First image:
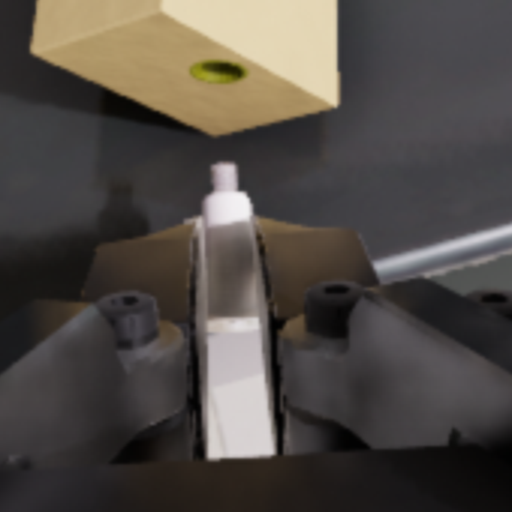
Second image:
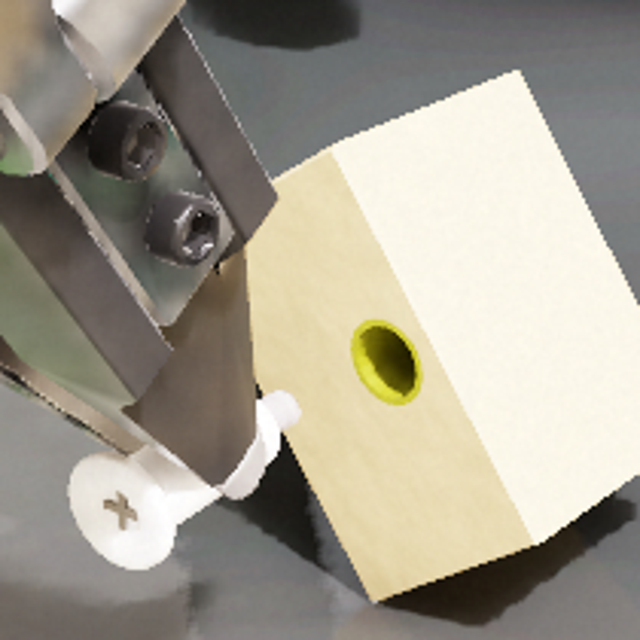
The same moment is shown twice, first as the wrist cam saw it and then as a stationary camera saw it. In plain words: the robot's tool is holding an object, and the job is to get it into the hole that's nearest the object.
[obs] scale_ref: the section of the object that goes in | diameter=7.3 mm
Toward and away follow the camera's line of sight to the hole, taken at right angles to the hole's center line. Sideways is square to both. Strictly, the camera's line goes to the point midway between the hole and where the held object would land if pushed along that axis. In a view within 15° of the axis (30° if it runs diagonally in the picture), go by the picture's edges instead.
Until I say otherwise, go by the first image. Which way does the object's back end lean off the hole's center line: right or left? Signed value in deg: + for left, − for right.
-5

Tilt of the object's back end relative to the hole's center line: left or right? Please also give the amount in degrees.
5° right

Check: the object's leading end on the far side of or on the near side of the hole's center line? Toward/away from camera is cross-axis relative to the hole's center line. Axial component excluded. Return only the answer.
near side

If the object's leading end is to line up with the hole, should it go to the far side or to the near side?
far side
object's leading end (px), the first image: (223,165)
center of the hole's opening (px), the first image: (218,72)
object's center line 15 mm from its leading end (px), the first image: (229,264)
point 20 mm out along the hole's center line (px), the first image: (212,193)
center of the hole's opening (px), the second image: (386,362)
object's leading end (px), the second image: (286,405)
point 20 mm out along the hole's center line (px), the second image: (246,438)
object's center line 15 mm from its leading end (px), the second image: (181,473)
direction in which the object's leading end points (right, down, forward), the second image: [0.44, -0.35, 0.83]
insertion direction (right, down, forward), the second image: [0.52, -0.33, 0.79]
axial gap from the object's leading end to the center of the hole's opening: 16 mm
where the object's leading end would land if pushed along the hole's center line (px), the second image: (398,345)
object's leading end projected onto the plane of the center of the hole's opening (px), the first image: (227,66)
